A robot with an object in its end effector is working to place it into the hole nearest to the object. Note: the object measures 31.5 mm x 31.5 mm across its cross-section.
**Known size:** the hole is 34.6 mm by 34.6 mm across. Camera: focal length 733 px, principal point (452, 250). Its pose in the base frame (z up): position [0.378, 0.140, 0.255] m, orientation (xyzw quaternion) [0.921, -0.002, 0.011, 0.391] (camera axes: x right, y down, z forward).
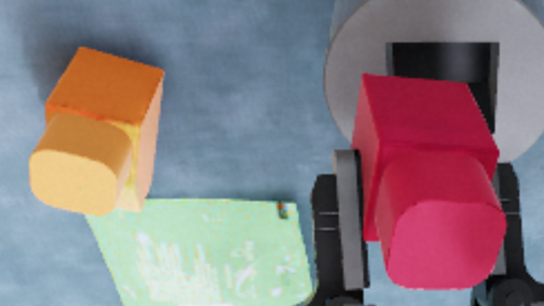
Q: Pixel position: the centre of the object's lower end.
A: (406, 125)
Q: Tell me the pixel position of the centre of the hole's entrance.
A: (442, 91)
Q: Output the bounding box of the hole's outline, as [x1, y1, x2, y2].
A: [384, 41, 499, 135]
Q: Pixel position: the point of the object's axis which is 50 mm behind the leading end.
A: (440, 228)
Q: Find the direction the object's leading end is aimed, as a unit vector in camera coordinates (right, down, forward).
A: [-0.21, -0.63, 0.74]
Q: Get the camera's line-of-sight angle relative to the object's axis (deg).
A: 32°
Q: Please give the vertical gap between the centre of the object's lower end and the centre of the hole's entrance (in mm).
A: 19 mm
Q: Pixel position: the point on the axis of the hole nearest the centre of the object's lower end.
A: (443, 126)
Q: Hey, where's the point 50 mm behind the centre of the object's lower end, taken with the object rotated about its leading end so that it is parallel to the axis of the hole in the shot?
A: (402, 245)
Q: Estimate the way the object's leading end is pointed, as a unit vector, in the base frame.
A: [-0.19, -0.09, -0.98]
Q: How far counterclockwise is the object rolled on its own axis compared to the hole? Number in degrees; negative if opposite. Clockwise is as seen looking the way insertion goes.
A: -13
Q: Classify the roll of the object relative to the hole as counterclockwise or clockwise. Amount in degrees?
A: clockwise, 13°
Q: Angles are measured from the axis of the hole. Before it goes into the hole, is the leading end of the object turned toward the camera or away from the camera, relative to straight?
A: away
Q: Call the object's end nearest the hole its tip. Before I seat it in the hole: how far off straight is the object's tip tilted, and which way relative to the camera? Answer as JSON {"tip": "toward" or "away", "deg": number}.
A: {"tip": "away", "deg": 6}
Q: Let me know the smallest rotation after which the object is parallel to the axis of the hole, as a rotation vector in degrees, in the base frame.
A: [5, -11, 0]
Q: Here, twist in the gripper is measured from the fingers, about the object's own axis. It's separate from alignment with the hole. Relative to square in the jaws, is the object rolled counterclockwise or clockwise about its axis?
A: clockwise
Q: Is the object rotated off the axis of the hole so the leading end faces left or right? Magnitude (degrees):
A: left, 11°
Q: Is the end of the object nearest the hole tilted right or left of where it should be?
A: left
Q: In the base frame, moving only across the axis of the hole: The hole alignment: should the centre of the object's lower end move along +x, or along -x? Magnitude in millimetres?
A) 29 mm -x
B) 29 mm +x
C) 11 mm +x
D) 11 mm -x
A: C
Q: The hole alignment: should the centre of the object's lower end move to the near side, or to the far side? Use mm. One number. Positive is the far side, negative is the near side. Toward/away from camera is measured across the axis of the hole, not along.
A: 0
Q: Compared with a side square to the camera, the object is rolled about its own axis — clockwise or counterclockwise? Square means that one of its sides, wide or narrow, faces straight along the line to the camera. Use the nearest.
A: clockwise
